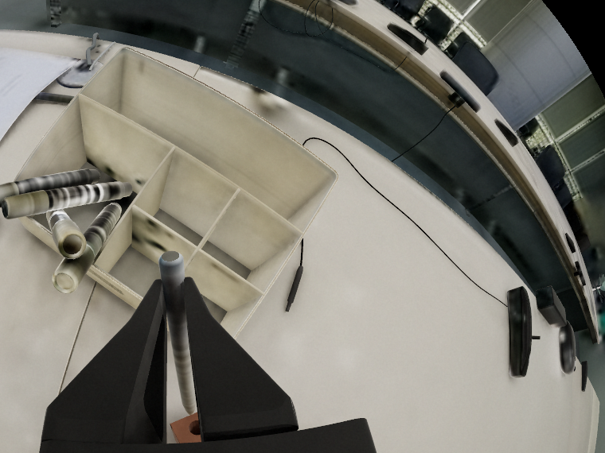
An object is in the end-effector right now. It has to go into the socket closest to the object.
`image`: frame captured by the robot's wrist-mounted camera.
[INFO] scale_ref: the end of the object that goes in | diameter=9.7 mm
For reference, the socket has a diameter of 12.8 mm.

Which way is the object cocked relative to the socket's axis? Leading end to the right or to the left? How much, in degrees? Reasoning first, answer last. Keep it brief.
Leading end at (190, 411)
50 mm back along its center line: (185, 375)
If it were straight, that would be at (185, 375)
The difference has a component of 0.4 px to the right
At about 1.73 px/mm, that's 0.4 / 1.73 = 0.2 mm
Its back end leans asin(0.2 / 50) = 0° that way
Final answer: 0 degrees
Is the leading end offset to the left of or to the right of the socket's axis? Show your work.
Leading end at (190, 411), socket at (197, 427)
Gap along the axis ≈ 27.5 mm
Pushed straight in, it lands at (192, 426)
Its miss has a component of 3.9 px to the left
Scale that way ≈ 1.28 px/mm
Offset = 3.9 / 1.28 = 3.0 mm
Final answer: left
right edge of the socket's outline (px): (205, 426)
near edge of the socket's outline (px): (198, 435)
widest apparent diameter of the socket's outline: 17 px
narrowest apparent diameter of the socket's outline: 15 px
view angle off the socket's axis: 22 degrees
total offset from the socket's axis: 3.6 mm
